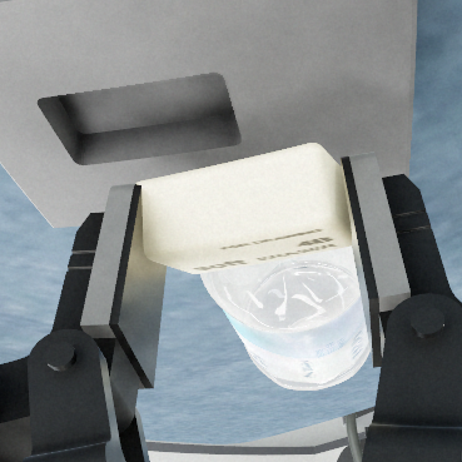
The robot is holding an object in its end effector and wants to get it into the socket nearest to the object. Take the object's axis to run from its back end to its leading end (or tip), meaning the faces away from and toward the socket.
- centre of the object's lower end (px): (244, 178)
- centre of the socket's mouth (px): (142, 123)
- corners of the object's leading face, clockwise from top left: (128, 180), (318, 137), (352, 174), (186, 209)
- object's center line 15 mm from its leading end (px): (251, 248)
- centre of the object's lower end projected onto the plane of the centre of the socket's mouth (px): (238, 114)
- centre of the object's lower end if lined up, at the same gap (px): (140, 188)

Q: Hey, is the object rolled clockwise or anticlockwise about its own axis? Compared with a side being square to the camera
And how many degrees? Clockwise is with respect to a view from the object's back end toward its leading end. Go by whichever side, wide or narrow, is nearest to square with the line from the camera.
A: anticlockwise, 21°

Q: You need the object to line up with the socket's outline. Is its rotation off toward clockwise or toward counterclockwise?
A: It's off toward counterclockwise.

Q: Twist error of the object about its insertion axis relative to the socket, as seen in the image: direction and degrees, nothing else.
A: counterclockwise 14°

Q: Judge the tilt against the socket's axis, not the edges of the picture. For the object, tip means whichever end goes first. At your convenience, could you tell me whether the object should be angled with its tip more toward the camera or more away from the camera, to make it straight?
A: Away

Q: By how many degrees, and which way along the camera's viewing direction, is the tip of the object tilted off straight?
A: 12° toward the camera

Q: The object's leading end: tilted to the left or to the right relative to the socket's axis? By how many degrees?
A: left, 2°

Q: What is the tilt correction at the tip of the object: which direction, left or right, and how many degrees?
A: Right, 2°

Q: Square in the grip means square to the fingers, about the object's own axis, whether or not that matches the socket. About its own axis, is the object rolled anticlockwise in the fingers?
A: yes

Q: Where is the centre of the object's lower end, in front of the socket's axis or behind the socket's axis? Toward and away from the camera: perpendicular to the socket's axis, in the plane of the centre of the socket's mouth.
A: in front
